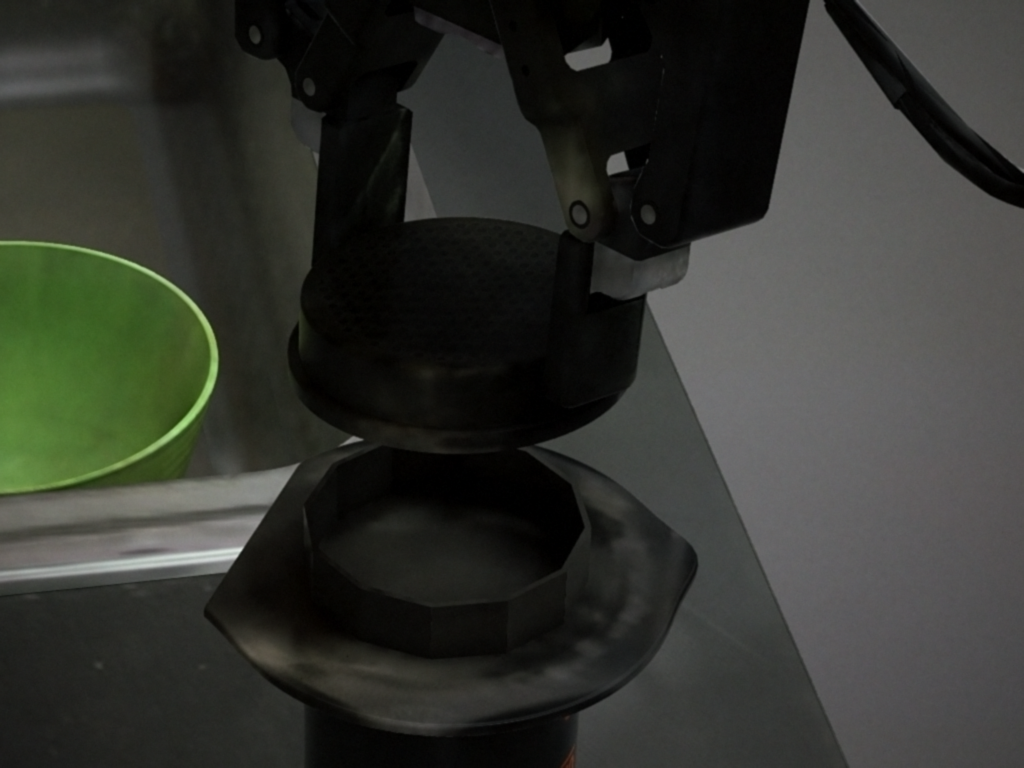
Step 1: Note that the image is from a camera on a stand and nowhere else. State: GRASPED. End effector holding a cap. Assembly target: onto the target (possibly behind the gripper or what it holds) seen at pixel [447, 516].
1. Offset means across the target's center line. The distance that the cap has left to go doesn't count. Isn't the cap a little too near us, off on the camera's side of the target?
No
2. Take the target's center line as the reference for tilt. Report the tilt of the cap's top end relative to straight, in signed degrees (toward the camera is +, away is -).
-4°
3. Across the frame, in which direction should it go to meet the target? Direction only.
left
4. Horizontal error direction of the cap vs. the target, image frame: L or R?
R
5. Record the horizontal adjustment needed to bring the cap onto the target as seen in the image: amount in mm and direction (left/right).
2 mm left
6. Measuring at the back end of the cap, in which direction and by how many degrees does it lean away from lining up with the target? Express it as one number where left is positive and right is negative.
+2°
